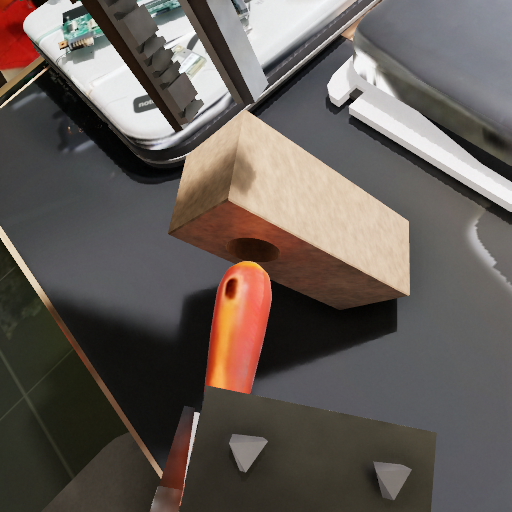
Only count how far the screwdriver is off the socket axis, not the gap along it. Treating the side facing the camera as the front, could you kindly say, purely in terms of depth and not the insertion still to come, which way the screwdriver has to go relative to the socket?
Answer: Toward the back
